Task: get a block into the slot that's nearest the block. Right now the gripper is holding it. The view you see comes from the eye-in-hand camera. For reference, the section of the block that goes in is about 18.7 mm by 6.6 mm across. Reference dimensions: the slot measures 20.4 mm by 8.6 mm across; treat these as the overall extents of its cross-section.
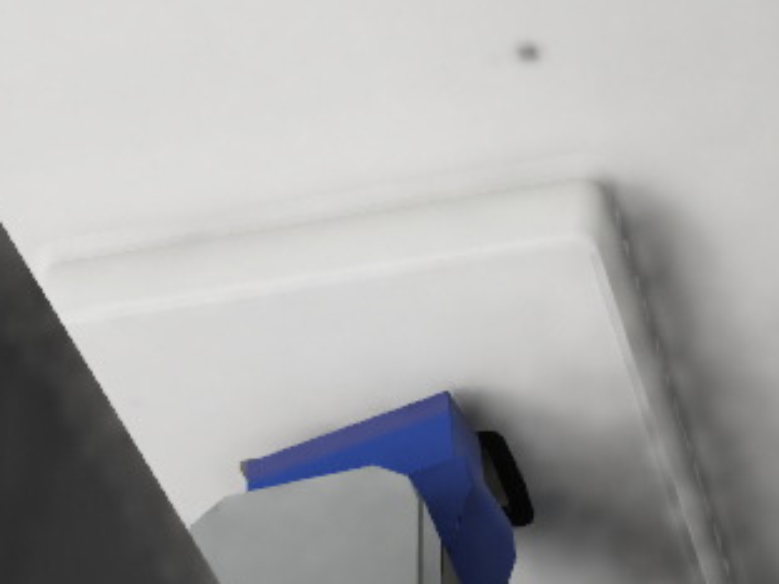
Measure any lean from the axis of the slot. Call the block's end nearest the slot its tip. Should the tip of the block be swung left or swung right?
It should be swung right.
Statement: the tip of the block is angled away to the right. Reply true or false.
false
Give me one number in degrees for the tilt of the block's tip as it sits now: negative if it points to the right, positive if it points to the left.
+11°
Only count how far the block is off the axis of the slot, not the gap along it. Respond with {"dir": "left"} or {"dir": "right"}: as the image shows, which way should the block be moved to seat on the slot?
{"dir": "right"}
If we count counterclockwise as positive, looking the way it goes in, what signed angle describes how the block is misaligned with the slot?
7°
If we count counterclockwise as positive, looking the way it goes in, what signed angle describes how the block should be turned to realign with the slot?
-7°
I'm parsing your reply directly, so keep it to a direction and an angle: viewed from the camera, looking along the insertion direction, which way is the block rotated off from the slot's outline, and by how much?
counterclockwise 7°
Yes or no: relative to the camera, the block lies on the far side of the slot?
No
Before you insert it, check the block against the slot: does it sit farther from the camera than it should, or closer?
Closer
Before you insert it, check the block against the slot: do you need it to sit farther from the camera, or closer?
Farther
